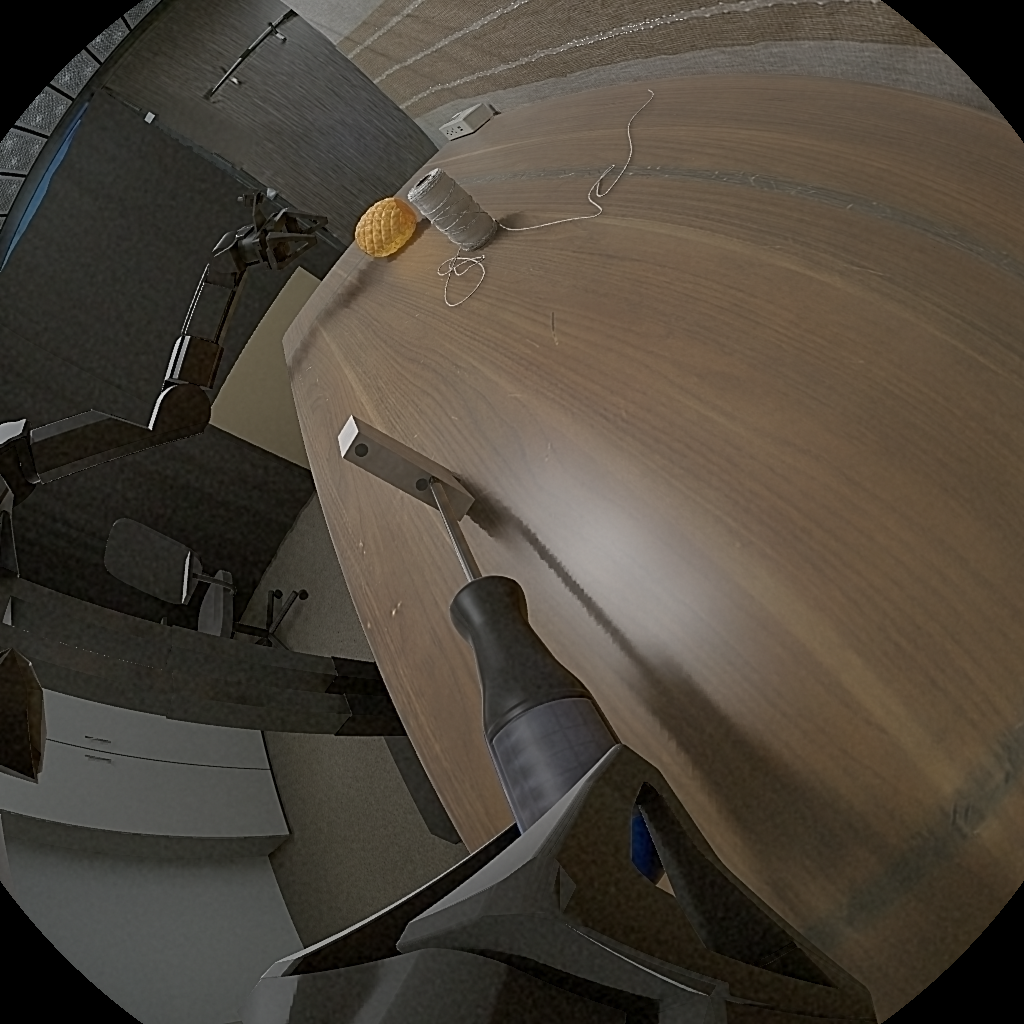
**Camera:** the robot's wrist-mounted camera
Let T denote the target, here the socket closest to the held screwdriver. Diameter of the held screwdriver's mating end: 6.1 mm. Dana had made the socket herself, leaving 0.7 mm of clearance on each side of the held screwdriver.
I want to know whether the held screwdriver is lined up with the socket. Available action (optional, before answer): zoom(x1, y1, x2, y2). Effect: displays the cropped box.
zoom(390, 430, 490, 530)
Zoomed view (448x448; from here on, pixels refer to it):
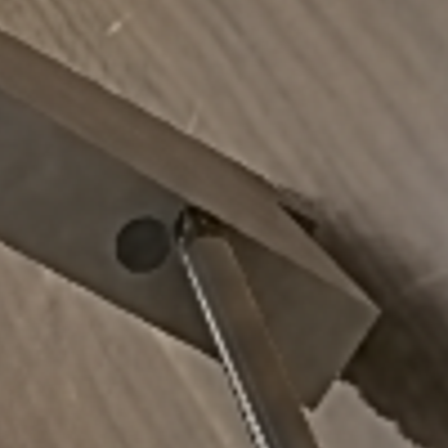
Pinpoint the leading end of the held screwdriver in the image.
[187, 208]
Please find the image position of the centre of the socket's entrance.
[143, 244]
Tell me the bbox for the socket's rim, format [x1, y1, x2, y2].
[114, 216, 171, 272]
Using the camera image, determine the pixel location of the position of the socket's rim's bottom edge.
[145, 272]
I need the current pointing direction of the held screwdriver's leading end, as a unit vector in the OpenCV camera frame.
[-0.33, -0.50, 0.80]
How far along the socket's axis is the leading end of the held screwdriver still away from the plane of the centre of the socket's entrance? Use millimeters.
0.4 mm
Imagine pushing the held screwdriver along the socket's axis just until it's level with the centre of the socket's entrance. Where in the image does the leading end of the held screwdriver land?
[187, 207]
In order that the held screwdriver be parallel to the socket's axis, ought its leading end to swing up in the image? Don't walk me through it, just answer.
no
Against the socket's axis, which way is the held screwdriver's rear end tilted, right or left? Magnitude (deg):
left, 4.9°
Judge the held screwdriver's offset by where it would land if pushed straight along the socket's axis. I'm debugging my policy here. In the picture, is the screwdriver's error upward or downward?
Upward
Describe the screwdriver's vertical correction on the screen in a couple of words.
Move it down
